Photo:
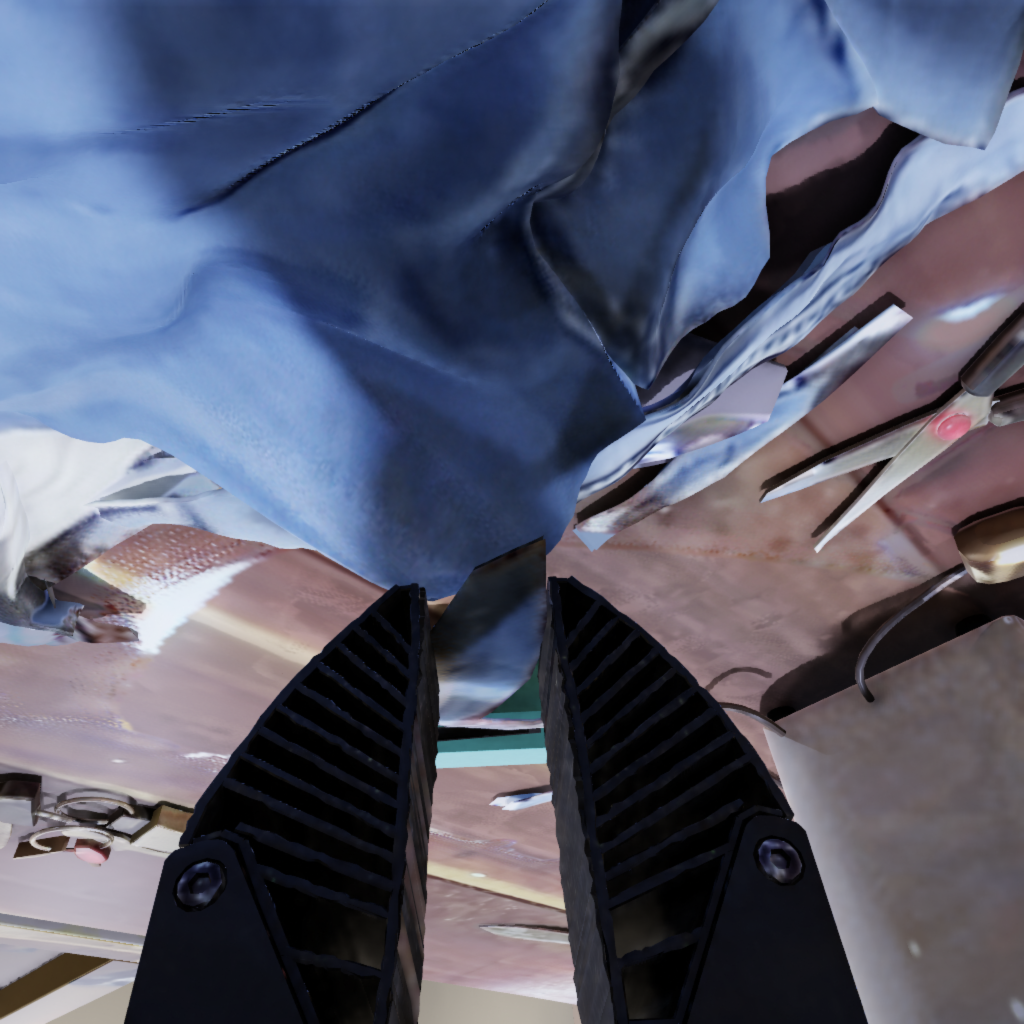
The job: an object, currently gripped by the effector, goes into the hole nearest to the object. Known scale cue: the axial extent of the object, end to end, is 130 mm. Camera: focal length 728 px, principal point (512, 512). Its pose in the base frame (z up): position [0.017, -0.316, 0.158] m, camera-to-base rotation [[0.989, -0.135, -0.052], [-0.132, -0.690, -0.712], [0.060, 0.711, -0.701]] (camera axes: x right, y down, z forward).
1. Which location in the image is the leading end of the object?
(518, 727)

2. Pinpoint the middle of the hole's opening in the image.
(466, 731)

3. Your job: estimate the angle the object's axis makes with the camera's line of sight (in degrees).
10°

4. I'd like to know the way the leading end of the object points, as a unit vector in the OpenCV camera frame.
[0.01, 0.44, 0.90]

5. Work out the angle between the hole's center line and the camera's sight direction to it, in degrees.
12°

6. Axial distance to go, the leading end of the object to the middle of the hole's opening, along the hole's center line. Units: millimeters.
Hard to tell when looking along the axis: roughly 30 to 57 mm. A side view would settle it.

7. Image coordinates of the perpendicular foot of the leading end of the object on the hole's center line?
(456, 706)

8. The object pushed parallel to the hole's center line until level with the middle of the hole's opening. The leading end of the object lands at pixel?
(520, 750)

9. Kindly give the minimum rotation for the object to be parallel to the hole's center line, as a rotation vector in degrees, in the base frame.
[-2, 0, 1]

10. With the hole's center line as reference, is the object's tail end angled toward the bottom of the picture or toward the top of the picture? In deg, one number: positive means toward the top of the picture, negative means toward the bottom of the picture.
-1

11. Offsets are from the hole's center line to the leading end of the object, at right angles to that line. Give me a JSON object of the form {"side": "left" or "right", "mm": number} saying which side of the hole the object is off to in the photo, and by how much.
{"side": "right", "mm": 18.2}

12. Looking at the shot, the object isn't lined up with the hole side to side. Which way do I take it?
Left

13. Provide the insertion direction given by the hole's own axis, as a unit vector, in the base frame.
[-0.08, -0.95, -0.29]

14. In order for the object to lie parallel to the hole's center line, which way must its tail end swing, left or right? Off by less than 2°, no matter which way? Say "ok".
ok

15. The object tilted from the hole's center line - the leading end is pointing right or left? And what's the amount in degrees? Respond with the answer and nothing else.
left, 1°

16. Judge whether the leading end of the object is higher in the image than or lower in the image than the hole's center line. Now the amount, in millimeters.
lower, 6.1 mm

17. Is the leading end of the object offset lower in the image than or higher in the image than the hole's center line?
lower

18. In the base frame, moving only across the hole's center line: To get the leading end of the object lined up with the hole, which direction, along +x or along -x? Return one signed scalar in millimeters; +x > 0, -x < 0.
-17.4
